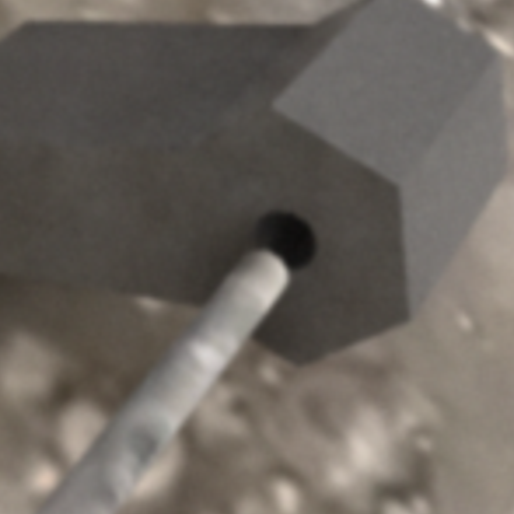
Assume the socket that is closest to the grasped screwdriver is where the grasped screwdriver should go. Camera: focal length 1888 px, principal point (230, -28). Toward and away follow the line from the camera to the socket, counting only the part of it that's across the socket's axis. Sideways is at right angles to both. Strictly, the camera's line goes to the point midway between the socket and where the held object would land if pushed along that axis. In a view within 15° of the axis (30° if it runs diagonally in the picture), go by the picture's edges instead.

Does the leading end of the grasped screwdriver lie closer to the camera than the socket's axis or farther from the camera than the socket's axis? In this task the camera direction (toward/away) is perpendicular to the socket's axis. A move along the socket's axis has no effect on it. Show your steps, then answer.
Leading end at (264, 272), socket at (284, 240)
Gap along the axis ≈ 3.2 mm
Pushed straight in, it lands at (271, 263)
Its miss has a component of 25.7 px farther from the camera
Scale that way ≈ 4.92 px/mm
Offset = 25.7 / 4.92 = 5.2 mm
Answer: farther
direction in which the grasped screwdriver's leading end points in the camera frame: [0.39, -0.33, 0.86]
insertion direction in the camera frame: [0.40, -0.33, 0.85]
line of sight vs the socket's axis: 36 degrees
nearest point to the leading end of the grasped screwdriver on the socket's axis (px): (277, 249)
